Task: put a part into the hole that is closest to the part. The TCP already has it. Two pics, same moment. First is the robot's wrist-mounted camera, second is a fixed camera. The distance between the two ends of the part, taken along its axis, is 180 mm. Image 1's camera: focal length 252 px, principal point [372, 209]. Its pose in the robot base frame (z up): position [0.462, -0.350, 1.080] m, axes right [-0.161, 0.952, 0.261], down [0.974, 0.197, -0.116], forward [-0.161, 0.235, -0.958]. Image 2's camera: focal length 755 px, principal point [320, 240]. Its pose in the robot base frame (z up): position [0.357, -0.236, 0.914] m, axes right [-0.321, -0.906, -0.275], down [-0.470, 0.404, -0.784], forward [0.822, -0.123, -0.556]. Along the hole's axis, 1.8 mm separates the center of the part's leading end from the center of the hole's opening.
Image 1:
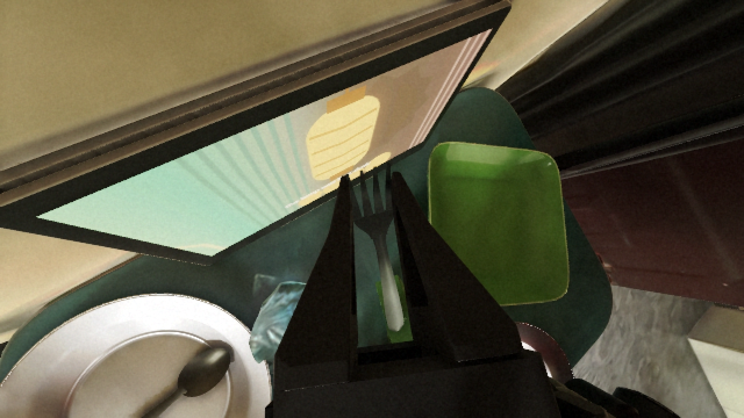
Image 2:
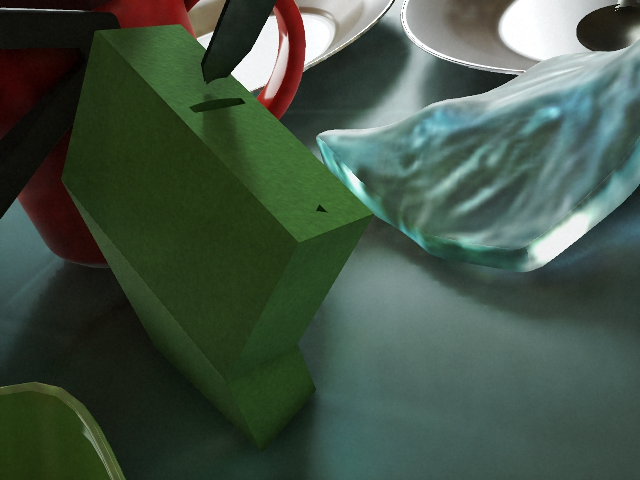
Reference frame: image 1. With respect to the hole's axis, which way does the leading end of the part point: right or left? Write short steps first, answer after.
Leading end at [397, 330]
50 mm back along its center line: [391, 303]
If it were straight, that would be at [384, 324]
The difference has a component of 7.0 px right
At about 1.26 px/mm, that's 7.0 / 1.26 = 5.6 mm
Its tail end leans asin(5.6 / 50) = 6° that way, so its leading end points left
Answer: Left
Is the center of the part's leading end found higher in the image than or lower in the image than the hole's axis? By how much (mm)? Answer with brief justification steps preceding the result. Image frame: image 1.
Leading end at [397, 330], hole at [399, 321]
Gap along the axis ≈ 1.8 mm
Pushed straight in, it lands at [397, 330]
Its miss has a component of 8.8 px down in the image
Scale that way ≈ 1.18 px/mm
Offset = 8.8 / 1.18 = 7.5 mm
Answer: Lower, 7.5 mm
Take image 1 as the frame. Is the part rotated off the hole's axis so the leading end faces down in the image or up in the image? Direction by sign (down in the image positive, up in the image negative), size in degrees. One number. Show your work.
Leading end at [397, 330]
50 mm back along its center line: [391, 303]
If it were straight, that would be at [384, 324]
The difference has a component of 21.3 px up in the image
At about 1.38 px/mm, that's 21.3 / 1.38 = 15.4 mm
Its tail end leans asin(15.4 / 50) = 18° that way, so its leading end points down in the image
Answer: 18
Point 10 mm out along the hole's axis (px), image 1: [397, 320]
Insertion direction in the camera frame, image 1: [0.27, 0.49, 0.83]
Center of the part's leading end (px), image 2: [214, 78]
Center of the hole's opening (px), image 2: [217, 104]
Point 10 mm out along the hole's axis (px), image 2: [230, 68]
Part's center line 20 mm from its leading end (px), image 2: [242, 23]
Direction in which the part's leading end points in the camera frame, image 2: [-0.41, 0.43, 0.81]
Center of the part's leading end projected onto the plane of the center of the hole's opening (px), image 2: [212, 84]
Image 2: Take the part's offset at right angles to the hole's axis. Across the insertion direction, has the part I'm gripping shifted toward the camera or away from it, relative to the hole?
It has shifted away from the camera.
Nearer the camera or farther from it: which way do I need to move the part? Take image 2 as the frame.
Nearer the camera.
